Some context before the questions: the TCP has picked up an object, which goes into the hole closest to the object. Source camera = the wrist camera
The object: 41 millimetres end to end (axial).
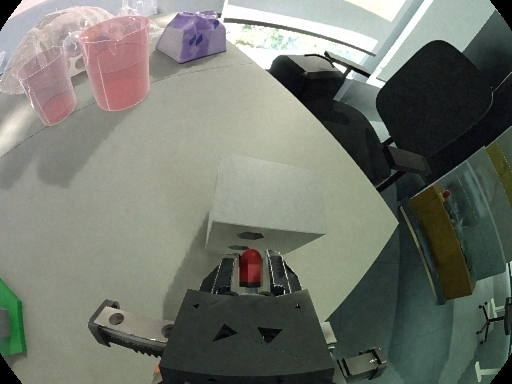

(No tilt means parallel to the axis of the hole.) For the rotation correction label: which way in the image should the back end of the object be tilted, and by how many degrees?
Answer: Left, 3°
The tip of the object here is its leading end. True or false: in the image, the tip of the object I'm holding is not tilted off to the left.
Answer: False
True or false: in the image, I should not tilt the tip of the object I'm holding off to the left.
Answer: True
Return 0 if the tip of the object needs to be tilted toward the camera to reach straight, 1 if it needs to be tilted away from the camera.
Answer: 1
